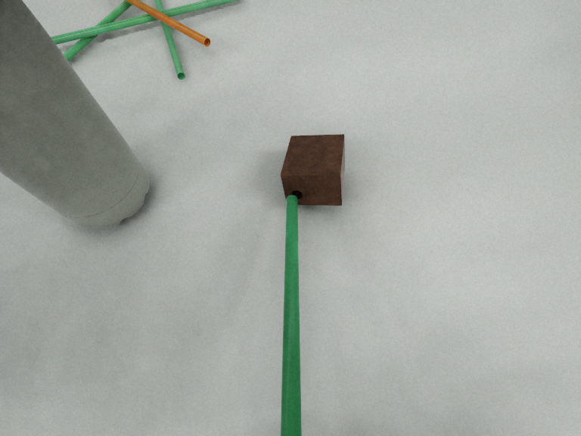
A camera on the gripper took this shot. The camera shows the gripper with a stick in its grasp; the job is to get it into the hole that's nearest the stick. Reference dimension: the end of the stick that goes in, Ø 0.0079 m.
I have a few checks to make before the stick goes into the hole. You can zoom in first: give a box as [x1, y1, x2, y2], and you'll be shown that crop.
[250, 150, 350, 250]
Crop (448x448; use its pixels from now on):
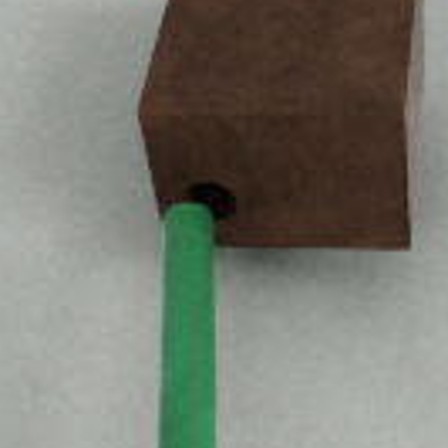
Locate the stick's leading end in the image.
(188, 222)
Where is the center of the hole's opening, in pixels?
(209, 201)
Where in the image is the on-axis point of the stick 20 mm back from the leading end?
(188, 309)
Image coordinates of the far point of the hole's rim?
(205, 220)
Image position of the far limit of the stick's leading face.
(184, 241)
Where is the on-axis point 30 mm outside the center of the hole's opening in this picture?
(179, 345)
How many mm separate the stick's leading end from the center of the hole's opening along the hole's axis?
8.1 mm
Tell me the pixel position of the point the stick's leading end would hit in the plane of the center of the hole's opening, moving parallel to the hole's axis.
(196, 186)
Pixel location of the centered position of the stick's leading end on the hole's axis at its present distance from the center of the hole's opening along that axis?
(202, 237)
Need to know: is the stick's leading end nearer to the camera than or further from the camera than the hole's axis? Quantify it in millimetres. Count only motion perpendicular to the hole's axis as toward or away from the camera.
2.8 mm nearer
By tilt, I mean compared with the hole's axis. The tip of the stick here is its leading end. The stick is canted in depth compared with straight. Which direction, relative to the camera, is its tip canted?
Away from the camera
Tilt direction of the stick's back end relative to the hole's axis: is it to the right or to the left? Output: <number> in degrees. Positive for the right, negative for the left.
+8
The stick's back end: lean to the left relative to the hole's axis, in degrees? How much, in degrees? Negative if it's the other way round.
-8
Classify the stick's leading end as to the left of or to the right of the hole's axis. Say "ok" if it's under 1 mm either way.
Left
